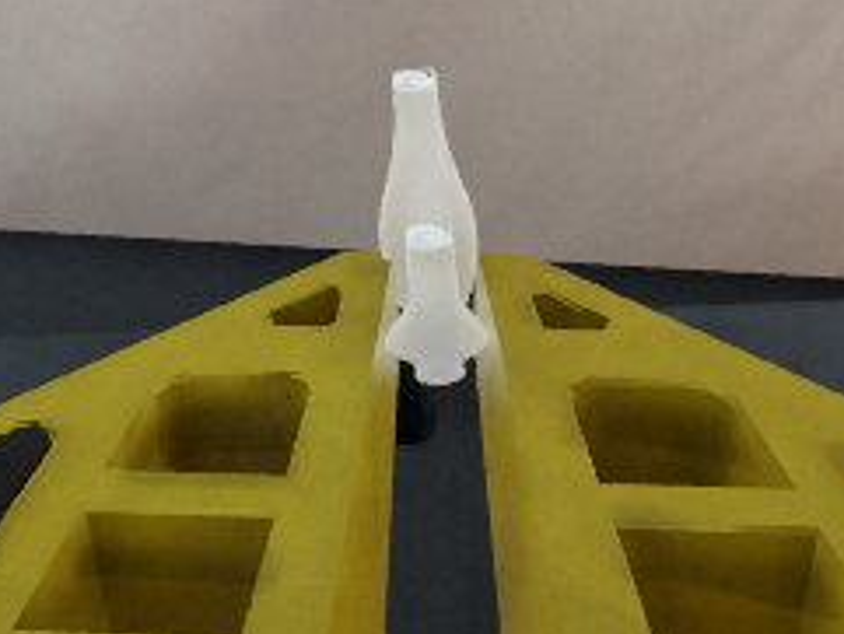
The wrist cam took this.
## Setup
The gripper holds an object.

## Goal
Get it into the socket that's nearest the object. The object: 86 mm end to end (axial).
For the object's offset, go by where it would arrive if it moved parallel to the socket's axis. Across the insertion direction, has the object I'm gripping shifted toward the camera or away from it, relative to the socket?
It has shifted away from the camera.
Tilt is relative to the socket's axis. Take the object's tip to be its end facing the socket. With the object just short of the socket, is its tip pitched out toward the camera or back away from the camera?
Back away from the camera
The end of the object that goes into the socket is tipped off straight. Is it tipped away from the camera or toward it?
away
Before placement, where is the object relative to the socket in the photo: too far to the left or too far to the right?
It's too far to the right.
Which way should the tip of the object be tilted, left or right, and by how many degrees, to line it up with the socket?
Left, 3 degrees
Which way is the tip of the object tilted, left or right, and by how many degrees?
Right, 3 degrees
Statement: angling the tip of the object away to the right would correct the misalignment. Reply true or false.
false
